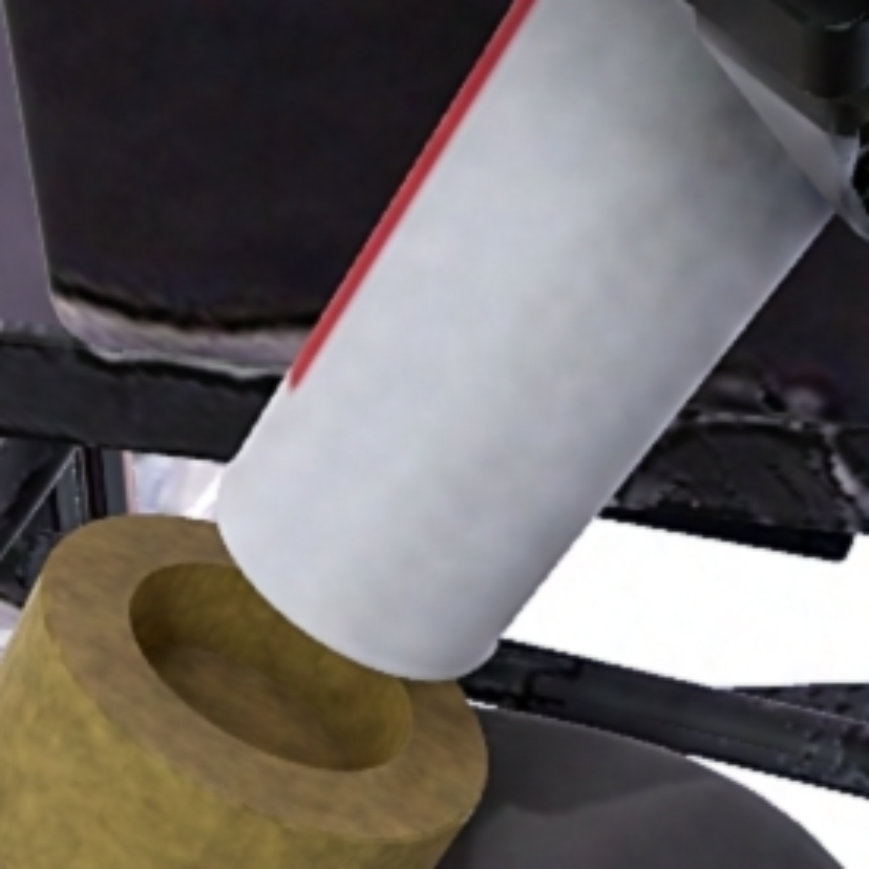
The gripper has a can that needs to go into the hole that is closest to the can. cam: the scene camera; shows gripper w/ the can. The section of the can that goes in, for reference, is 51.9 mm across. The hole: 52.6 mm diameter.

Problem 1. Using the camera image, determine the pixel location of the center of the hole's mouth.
[275, 660]
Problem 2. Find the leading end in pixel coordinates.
[357, 563]
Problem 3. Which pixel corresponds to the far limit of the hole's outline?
[312, 598]
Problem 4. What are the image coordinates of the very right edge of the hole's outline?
[410, 738]
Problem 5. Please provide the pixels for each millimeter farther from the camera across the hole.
3.0
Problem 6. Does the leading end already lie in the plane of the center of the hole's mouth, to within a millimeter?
No
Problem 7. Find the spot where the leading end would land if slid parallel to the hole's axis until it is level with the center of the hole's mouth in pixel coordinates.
[291, 676]
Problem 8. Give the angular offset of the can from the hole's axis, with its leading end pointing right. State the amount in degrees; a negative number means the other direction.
-3.9
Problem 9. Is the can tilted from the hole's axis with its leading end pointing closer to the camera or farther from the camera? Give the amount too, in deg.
Farther, 4.0°
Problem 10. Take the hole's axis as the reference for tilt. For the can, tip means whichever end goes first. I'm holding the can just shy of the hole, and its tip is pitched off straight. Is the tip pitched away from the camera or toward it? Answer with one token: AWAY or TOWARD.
AWAY
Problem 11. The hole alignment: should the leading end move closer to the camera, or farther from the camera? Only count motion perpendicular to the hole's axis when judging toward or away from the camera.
Farther
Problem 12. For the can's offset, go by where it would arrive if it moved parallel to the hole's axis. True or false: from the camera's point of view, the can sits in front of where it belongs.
True
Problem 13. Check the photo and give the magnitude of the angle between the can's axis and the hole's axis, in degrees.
5.6°
